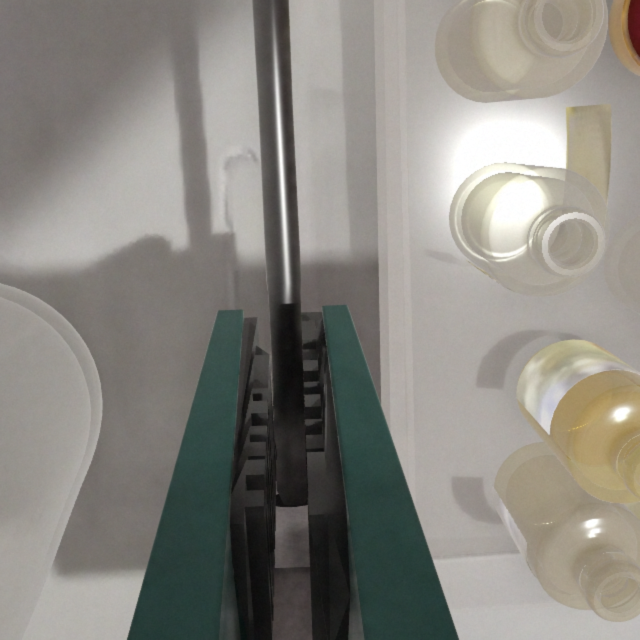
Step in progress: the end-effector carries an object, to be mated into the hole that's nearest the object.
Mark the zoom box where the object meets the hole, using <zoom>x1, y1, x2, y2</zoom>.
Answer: <zoom>190, 310, 470, 590</zoom>
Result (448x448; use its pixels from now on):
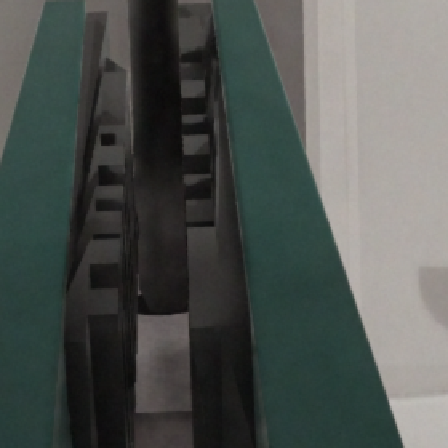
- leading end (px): (167, 309)
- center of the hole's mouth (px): (168, 301)
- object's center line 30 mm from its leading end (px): (155, 48)
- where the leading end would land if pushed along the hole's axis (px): (168, 329)
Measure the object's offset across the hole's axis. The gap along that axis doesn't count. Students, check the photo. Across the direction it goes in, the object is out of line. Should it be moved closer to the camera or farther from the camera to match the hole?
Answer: Farther
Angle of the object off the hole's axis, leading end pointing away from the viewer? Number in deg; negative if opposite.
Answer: +1
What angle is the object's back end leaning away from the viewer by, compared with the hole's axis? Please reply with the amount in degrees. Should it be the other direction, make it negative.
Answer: -1
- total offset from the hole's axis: 6 mm
